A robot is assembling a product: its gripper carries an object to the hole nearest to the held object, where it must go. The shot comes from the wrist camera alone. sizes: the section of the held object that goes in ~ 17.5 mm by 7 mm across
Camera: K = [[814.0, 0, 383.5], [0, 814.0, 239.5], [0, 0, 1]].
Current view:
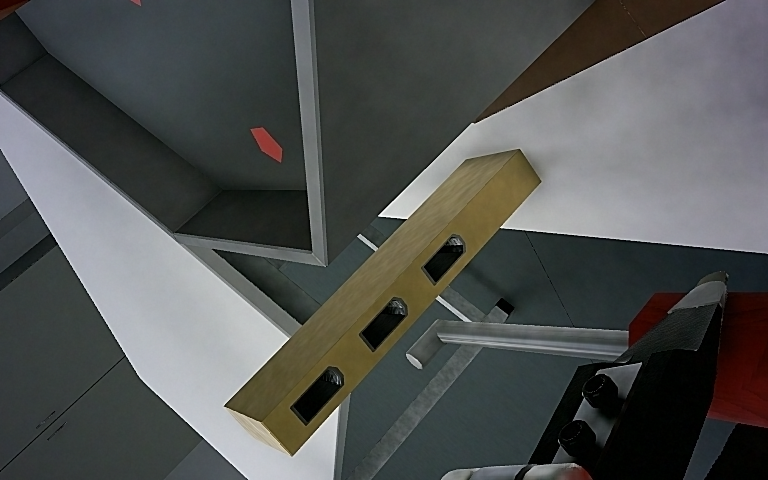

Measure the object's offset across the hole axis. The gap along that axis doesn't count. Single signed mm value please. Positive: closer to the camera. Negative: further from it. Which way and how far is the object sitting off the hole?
-4.4

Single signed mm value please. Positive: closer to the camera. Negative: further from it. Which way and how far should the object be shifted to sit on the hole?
4.4

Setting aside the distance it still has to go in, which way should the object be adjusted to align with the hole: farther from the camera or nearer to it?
Nearer

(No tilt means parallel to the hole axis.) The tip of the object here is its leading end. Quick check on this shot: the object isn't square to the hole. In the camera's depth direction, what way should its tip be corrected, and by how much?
Toward the camera, 6°

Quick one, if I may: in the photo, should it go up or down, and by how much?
Up, 4.7 mm

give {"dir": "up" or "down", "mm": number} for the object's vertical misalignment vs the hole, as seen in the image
{"dir": "down", "mm": 4.7}

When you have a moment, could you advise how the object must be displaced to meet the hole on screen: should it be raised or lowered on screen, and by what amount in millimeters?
Raised, 4.7 mm
